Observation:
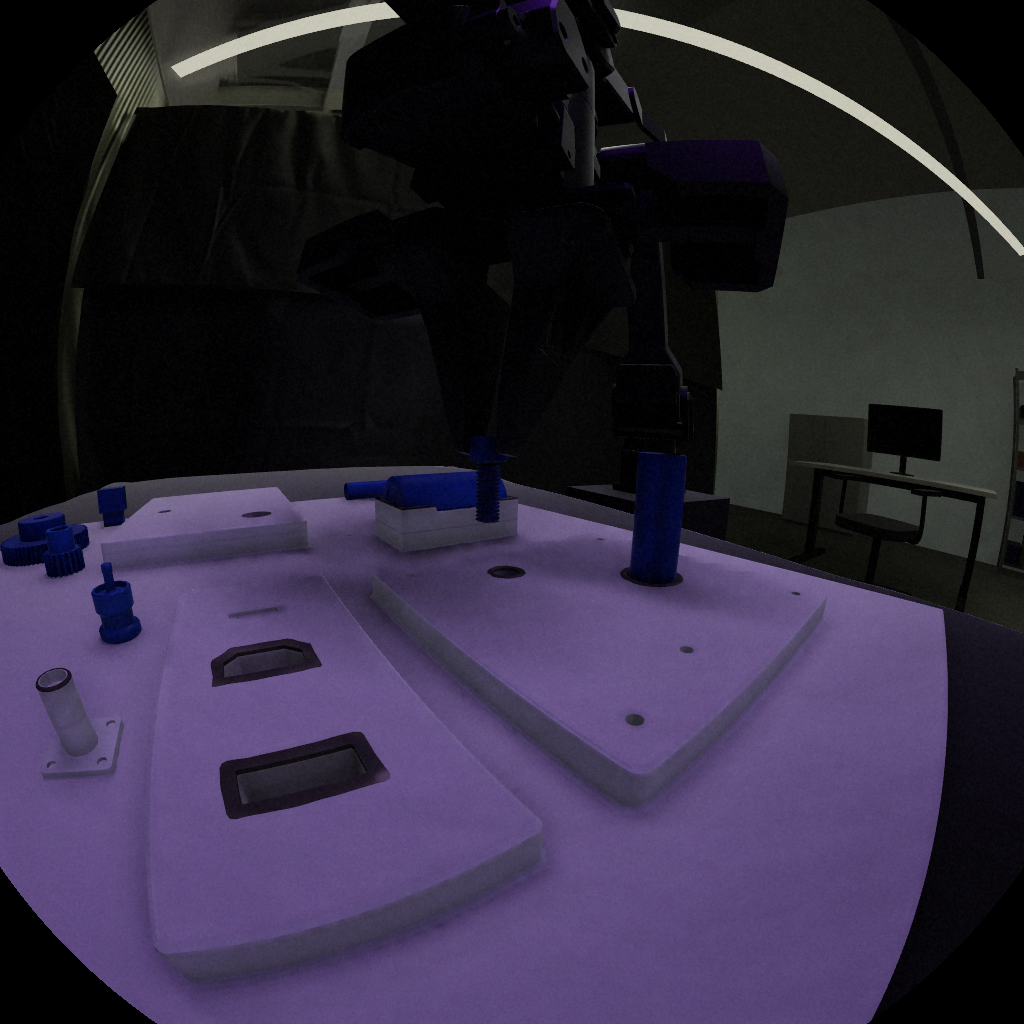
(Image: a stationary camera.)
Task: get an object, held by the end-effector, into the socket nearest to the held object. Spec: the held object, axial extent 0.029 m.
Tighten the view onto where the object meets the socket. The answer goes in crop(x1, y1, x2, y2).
crop(400, 420, 610, 630)
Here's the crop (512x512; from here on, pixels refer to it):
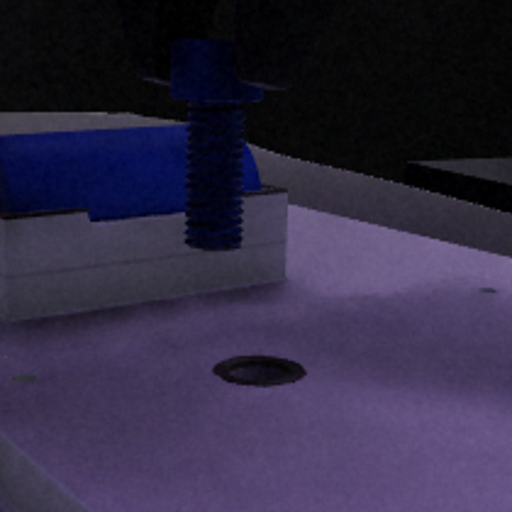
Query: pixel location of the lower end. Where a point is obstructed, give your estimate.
(213, 246)
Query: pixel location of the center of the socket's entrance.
(259, 370)
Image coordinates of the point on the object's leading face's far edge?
(213, 240)
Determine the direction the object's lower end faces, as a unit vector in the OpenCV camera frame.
[-0.05, 0.98, 0.17]
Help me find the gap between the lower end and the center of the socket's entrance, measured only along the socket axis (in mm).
15.8
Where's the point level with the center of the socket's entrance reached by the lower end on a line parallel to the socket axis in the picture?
(212, 354)
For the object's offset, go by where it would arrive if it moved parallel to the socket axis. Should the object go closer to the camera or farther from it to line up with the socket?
Closer
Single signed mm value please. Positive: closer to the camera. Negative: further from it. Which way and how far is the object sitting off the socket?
-7.0
